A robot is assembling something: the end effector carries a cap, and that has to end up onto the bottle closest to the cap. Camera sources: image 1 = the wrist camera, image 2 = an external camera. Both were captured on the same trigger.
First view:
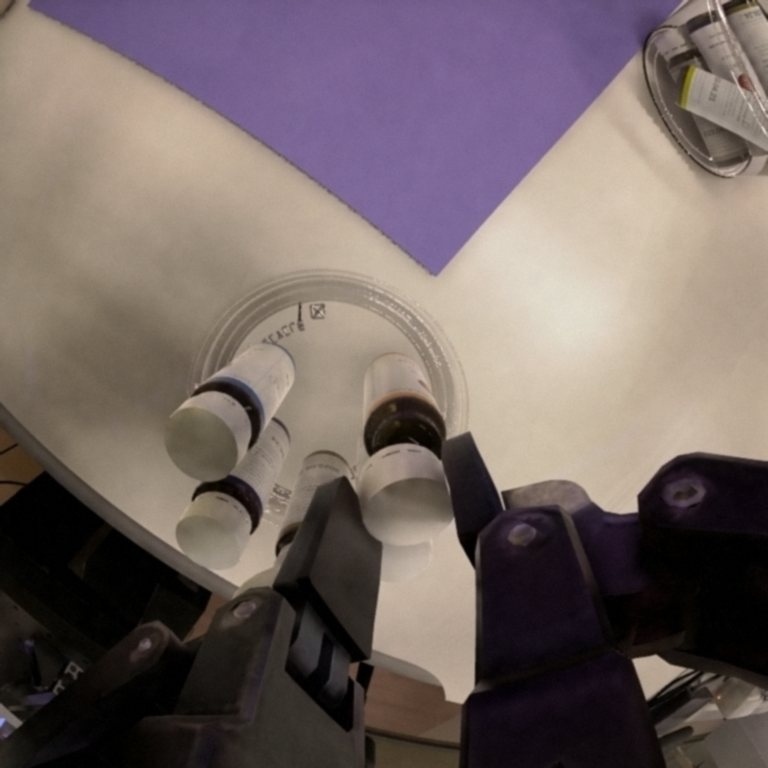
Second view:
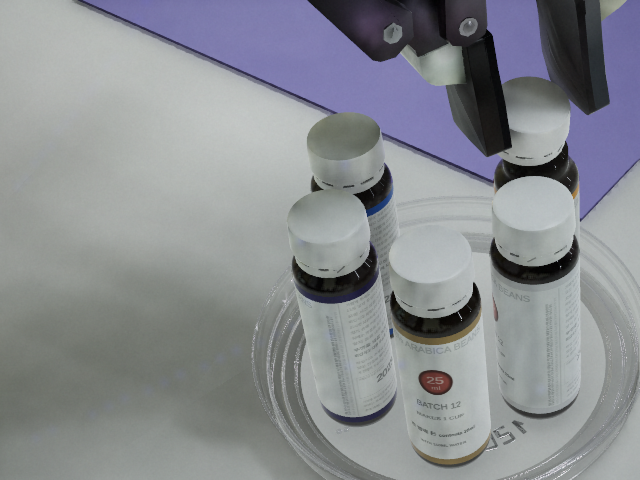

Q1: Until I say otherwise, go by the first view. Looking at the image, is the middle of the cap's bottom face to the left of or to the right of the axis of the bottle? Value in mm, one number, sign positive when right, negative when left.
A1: -3
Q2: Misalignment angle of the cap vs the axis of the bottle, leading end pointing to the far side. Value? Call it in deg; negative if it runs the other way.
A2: -9
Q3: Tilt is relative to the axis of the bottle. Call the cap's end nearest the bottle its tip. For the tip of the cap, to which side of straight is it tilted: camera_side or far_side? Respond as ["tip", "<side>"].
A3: ["tip", "camera_side"]
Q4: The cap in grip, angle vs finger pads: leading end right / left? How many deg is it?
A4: Left, 5 degrees
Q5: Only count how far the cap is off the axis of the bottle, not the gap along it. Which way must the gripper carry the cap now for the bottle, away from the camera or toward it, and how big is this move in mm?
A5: Toward the camera, 3 mm.
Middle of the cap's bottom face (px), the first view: x=401, y=477
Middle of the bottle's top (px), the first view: x=408, y=452
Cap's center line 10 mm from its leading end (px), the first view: x=408, y=504
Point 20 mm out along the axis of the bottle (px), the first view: x=416, y=493
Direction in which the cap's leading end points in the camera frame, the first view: [-0.13, -0.42, 0.90]
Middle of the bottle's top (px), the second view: x=535, y=149
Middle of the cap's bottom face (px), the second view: x=526, y=137
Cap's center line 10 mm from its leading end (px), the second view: x=529, y=113
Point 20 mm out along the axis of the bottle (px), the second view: x=533, y=94
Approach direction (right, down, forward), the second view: [0.13, 0.71, 0.69]
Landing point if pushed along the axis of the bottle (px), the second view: x=527, y=158
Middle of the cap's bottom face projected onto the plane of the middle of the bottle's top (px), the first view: x=398, y=463
